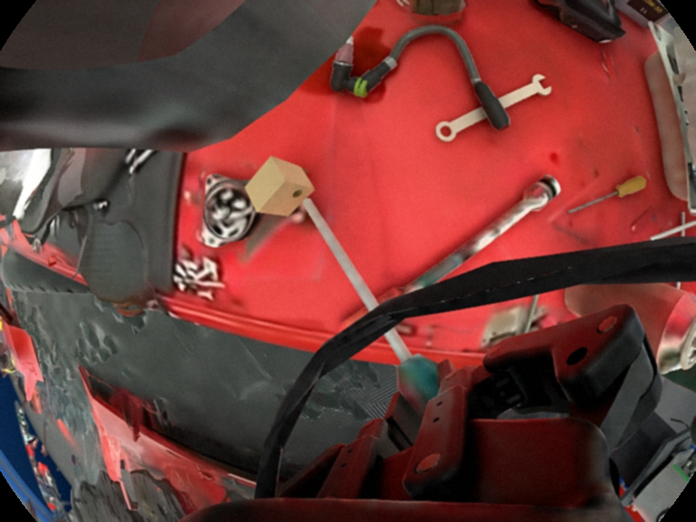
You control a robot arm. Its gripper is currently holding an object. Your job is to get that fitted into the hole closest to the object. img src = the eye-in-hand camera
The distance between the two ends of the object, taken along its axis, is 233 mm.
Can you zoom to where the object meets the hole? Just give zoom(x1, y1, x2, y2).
zoom(260, 150, 360, 250)
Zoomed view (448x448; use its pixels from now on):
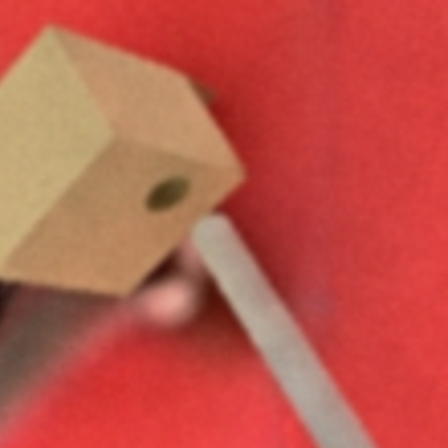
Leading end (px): (208, 227)
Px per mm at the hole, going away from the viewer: 3.0
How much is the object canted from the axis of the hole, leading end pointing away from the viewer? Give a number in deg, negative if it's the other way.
14.9
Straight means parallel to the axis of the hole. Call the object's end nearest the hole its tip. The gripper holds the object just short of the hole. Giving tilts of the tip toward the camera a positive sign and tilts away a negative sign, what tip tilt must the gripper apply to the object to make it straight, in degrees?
+14.9°
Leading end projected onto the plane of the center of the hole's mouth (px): (182, 185)
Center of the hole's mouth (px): (168, 194)
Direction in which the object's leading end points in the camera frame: [-0.47, -0.74, 0.49]
